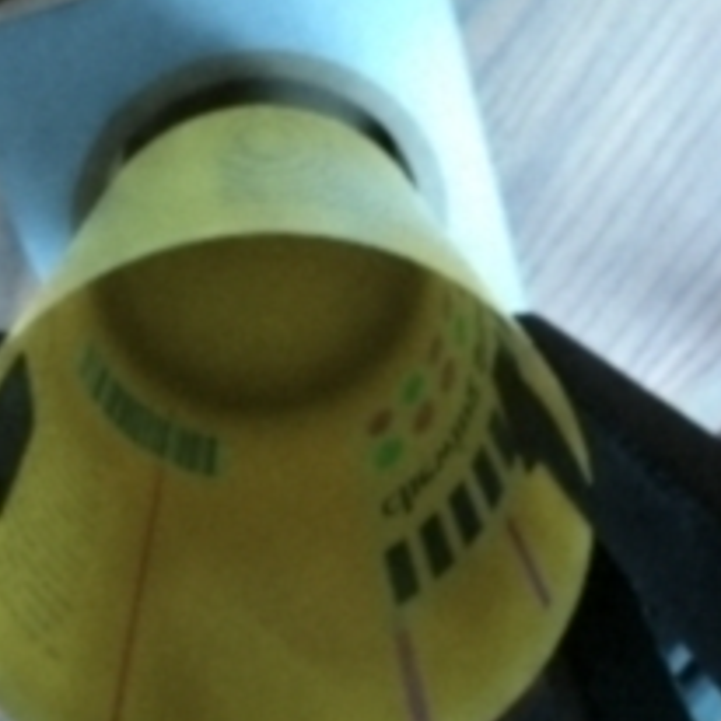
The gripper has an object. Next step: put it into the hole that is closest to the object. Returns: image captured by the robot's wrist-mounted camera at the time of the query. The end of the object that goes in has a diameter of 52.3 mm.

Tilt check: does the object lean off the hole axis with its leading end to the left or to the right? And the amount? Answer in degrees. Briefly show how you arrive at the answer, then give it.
Leading end at (259, 260)
50 mm back along its center line: (263, 446)
If it were straight, that would be at (260, 497)
The difference has a component of 3.1 px to the right
At about 10.36 px/mm, that's 3.1 / 10.36 = 0.3 mm
Its tail end leans asin(0.3 / 50) = 0° that way
Final answer: 0°
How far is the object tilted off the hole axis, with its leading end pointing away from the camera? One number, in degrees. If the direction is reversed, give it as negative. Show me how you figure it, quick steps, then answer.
If it were straight, the object would be seen about 27° from end-on
It's seen about 20° from end-on
Its tail end leans 27 - 20 = 7° nearer to the camera, so its leading end points further from the camera
Final answer: 7
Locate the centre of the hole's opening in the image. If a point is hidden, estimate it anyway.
(261, 228)
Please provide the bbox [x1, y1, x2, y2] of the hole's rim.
[99, 76, 421, 365]
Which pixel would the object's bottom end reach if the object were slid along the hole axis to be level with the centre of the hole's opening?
(259, 231)
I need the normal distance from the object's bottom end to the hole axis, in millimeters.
0.6 mm
